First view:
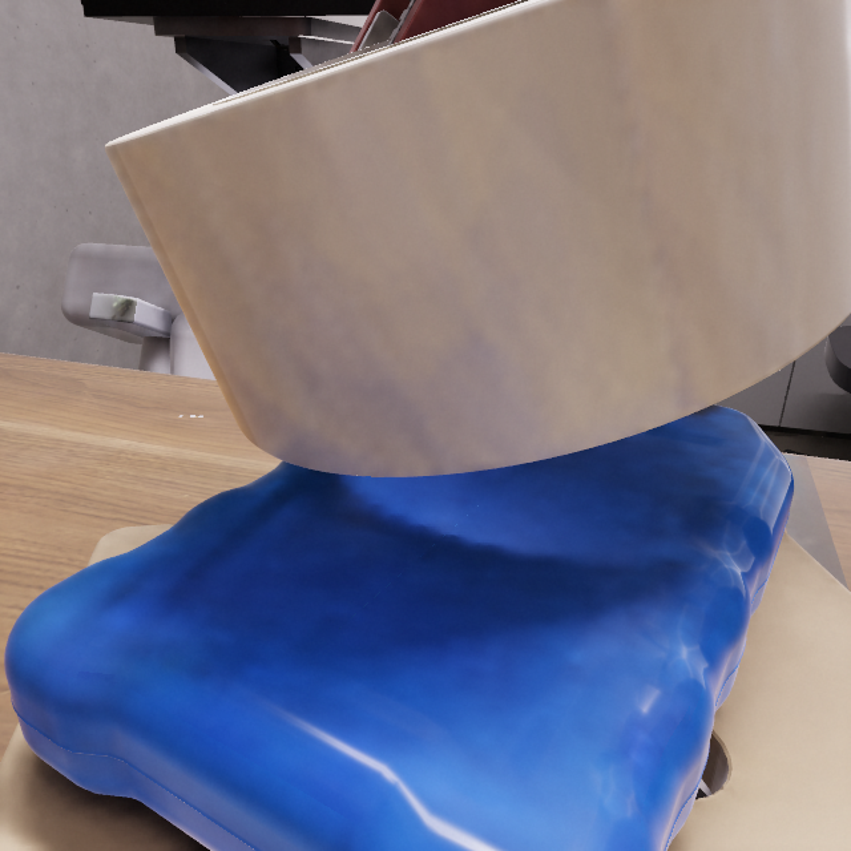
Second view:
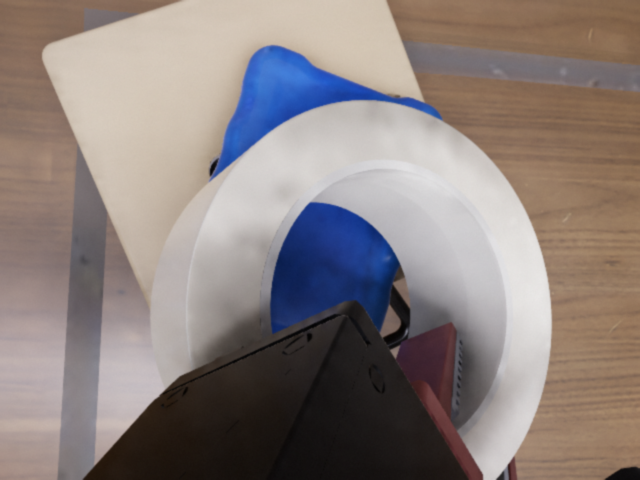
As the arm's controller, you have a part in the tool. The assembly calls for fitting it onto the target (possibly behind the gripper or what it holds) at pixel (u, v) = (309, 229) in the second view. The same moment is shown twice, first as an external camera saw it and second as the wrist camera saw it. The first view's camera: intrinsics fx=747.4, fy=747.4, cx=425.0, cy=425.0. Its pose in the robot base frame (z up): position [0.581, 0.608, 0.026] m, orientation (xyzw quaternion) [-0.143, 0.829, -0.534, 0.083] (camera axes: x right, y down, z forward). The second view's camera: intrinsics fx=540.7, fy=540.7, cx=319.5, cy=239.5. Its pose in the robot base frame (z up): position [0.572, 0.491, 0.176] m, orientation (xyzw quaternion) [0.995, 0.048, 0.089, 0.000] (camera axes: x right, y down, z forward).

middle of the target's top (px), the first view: (493, 488)
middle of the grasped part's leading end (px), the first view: (527, 295)
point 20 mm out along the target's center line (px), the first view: (500, 380)
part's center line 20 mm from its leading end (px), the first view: (501, 193)
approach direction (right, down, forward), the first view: [-0.02, 0.91, 0.42]
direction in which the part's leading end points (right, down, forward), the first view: [0.29, 0.84, 0.46]
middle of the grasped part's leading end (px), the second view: (319, 312)
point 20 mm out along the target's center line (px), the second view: (317, 228)
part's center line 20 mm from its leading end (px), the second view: (347, 311)
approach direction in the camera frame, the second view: [-0.18, -0.01, 0.98]
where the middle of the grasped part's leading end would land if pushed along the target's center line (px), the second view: (307, 302)
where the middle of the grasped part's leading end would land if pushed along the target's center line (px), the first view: (517, 421)
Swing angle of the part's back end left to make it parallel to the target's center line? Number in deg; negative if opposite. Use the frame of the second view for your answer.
16
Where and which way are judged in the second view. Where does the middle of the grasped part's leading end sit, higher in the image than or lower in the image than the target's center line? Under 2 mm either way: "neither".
lower
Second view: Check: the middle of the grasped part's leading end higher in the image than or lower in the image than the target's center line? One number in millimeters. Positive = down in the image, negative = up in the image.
29.4
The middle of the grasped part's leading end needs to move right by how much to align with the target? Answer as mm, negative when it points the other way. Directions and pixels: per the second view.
0.6
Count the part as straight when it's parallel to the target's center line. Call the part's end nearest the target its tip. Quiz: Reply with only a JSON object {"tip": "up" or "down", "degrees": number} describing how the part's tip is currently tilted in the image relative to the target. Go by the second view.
{"tip": "down", "degrees": 8}
